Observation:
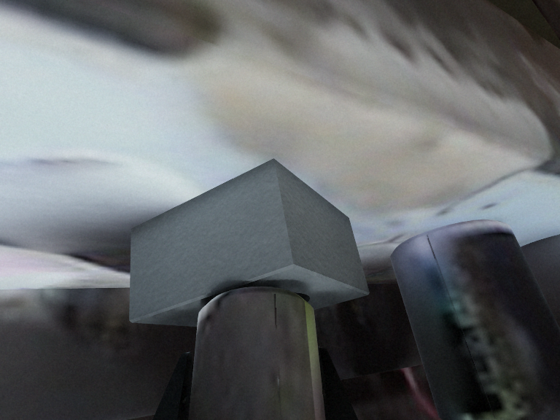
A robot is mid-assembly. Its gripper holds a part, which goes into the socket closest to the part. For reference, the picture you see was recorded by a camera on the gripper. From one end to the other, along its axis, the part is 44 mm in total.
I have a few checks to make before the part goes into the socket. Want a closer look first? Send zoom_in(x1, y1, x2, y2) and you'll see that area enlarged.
zoom_in(60, 100, 380, 420)
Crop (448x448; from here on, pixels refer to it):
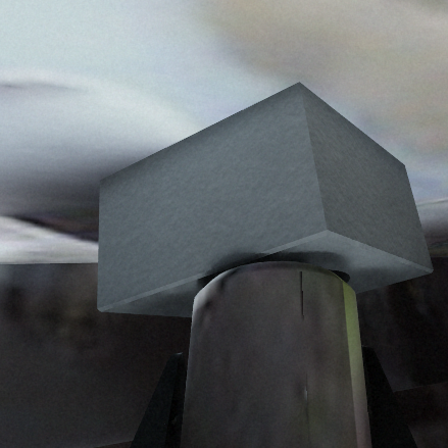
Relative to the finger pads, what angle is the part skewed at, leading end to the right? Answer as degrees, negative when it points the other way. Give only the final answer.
0
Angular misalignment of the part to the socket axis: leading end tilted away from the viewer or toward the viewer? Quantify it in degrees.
Away, 10 degrees
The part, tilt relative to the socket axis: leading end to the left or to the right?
Right
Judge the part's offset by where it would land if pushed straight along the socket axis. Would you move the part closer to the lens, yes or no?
No
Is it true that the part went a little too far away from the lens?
No
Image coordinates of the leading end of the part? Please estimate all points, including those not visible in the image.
[275, 289]
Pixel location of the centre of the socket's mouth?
[272, 292]
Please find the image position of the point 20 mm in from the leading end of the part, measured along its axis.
[275, 425]
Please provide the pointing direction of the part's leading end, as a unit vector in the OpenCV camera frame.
[-0.04, -0.80, 0.60]
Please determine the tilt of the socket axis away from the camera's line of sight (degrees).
78 degrees
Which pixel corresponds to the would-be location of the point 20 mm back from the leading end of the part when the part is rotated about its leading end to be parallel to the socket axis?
[293, 425]
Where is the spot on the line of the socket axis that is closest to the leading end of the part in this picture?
[274, 307]
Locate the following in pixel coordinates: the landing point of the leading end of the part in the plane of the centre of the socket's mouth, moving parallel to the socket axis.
[272, 271]
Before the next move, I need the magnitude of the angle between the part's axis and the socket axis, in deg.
13 degrees
